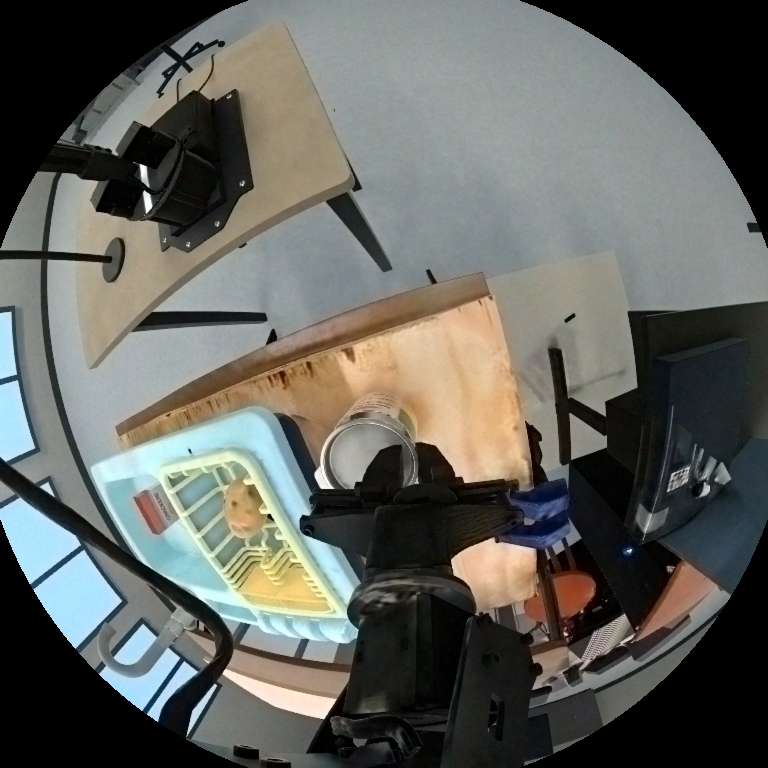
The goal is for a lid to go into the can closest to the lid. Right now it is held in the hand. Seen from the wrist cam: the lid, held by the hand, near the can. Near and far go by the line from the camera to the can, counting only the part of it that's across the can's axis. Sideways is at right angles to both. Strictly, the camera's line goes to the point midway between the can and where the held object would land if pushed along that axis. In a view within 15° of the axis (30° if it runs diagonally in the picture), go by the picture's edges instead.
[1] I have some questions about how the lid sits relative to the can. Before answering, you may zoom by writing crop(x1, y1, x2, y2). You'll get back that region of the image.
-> crop(280, 390, 420, 530)
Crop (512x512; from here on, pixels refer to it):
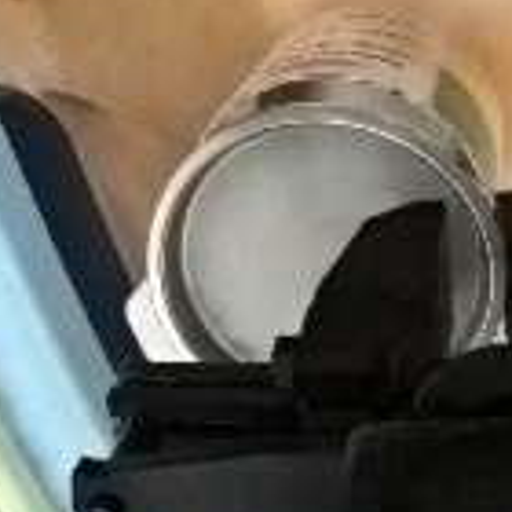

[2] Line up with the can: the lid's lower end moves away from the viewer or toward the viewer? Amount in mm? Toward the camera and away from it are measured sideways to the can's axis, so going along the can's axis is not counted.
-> 1.0 mm toward

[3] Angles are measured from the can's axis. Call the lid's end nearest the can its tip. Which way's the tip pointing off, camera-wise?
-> Away from the camera.
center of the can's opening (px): (334, 224)
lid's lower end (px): (329, 261)
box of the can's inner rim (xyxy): [188, 78, 487, 353]
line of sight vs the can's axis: 27.7 degrees
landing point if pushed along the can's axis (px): (341, 232)
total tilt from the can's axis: 6.0 degrees
